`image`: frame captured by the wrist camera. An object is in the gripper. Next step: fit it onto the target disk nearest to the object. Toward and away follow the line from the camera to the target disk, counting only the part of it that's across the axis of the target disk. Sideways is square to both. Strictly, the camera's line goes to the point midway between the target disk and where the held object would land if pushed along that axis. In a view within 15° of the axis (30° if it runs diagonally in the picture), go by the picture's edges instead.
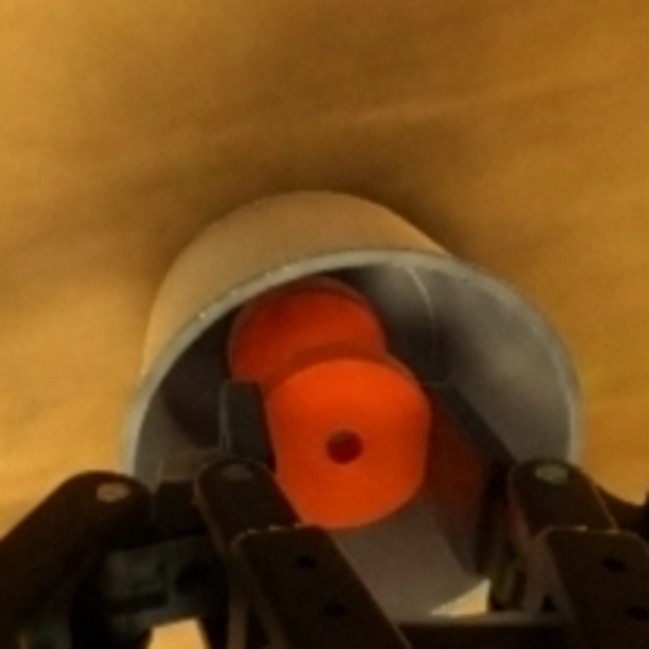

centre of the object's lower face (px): (334, 425)
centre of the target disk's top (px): (309, 363)
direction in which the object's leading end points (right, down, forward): [-0.02, -0.37, 0.93]
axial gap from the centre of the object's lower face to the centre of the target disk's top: 28.7 mm
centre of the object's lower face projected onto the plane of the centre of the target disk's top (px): (309, 362)
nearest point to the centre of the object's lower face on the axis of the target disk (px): (334, 425)
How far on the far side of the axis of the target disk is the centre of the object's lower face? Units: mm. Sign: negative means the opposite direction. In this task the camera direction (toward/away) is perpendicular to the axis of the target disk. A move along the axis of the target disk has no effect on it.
-0.2
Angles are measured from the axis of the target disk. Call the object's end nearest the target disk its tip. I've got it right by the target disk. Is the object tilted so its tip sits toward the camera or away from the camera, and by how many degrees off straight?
Tip away from the camera, 6°
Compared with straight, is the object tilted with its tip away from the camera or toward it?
It's tilted with its tip away from the camera.
